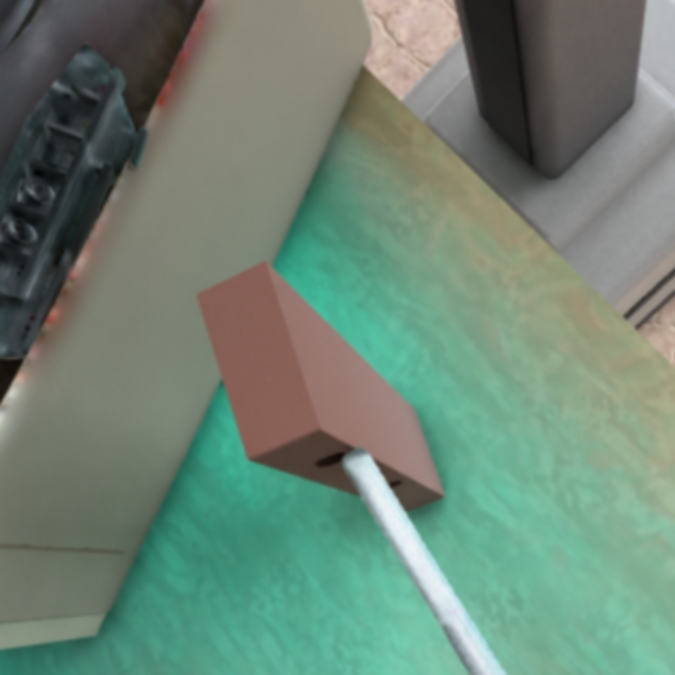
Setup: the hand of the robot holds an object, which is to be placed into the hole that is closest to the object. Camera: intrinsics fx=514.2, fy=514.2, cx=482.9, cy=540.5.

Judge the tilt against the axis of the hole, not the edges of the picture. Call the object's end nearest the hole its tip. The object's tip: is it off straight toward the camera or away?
Away, by 2°.

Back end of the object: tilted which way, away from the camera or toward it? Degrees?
Toward the camera, 2°

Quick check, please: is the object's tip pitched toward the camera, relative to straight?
No

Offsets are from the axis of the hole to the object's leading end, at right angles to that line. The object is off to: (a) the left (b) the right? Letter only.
b

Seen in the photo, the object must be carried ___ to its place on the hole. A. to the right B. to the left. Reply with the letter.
B

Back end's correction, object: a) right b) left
b

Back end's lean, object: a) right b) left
a

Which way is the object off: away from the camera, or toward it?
toward
